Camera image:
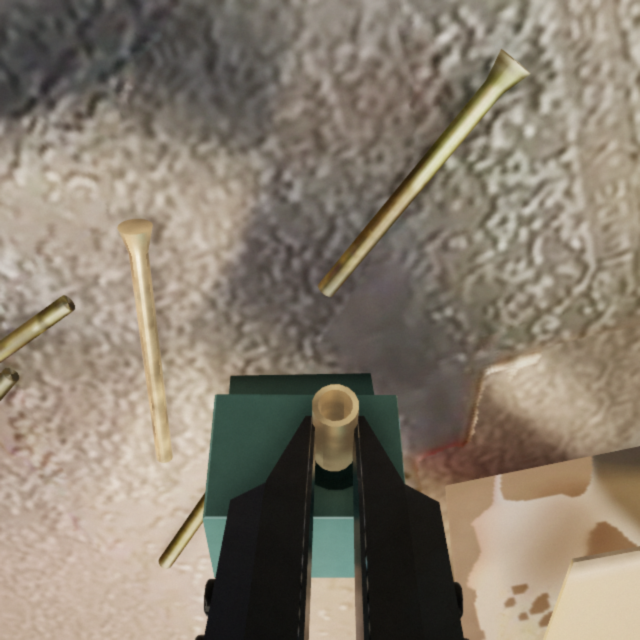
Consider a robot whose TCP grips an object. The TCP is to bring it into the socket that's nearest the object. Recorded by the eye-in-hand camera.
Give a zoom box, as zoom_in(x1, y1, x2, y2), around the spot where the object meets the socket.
zoom_in(270, 340, 440, 510)
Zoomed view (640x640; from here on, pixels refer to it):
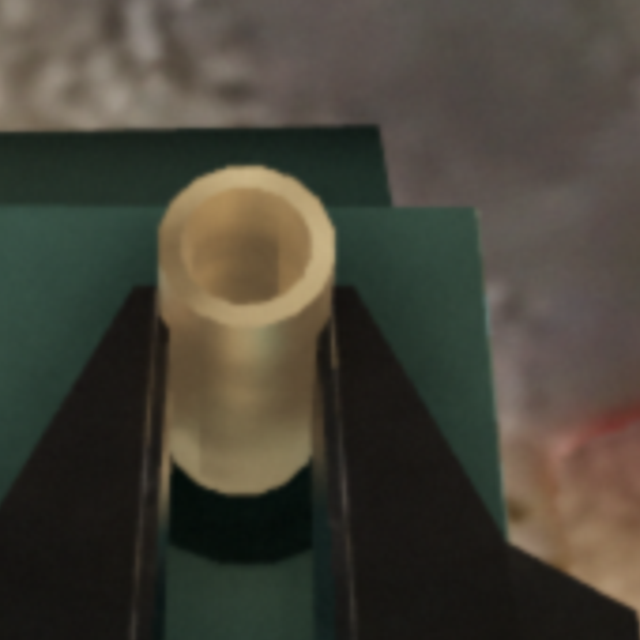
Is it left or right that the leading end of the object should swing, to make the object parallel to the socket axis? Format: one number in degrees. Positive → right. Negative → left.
-1
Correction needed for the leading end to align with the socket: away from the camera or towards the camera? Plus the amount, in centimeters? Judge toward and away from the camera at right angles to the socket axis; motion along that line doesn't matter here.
Towards, 0.01 cm
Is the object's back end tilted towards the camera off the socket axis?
Yes
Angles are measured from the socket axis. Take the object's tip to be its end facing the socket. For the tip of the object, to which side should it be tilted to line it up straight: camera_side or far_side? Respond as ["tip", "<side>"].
["tip", "camera_side"]
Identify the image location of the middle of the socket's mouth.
[243, 449]
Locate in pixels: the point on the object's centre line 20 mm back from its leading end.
[246, 252]
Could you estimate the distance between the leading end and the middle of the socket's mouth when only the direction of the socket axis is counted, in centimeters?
0.27 cm
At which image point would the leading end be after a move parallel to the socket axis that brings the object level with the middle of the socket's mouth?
[239, 447]
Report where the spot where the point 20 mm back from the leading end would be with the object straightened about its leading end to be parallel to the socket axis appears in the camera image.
[255, 198]
